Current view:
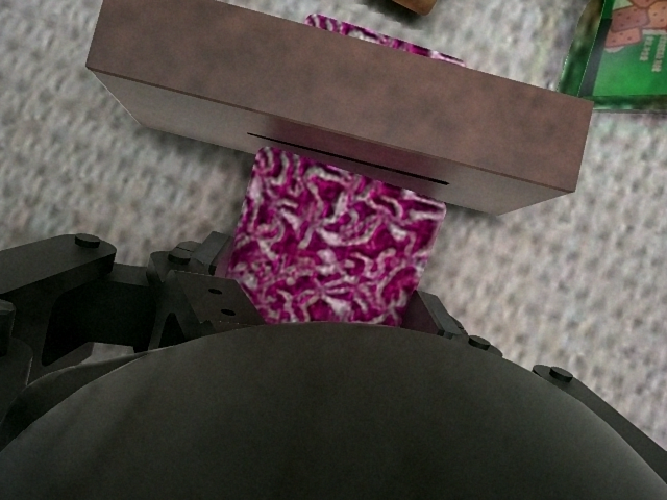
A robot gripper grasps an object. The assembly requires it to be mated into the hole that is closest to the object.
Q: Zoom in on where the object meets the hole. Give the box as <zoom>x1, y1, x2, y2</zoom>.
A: <zoom>120, 70, 490, 440</zoom>
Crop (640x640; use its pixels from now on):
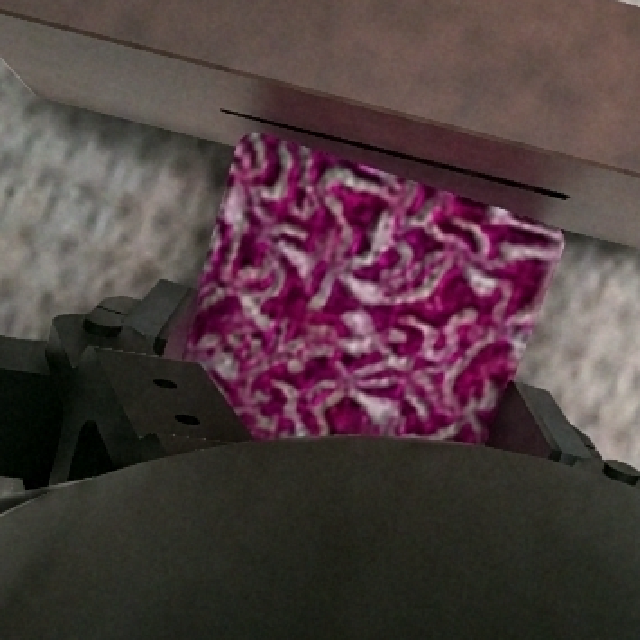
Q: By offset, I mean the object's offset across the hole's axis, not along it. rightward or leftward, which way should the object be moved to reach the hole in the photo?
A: leftward
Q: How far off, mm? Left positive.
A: -2.8 mm
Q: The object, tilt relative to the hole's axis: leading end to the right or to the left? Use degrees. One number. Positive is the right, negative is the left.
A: +4
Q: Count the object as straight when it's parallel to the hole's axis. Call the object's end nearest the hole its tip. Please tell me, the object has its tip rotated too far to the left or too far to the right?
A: Too far to the right.
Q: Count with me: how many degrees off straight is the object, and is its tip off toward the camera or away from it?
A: 17 degrees, toward the camera.
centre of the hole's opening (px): (396, 153)
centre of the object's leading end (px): (407, 179)
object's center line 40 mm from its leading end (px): (337, 399)
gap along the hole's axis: 3.7 mm
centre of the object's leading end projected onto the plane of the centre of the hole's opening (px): (413, 157)
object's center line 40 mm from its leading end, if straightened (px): (351, 415)
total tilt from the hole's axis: 17°
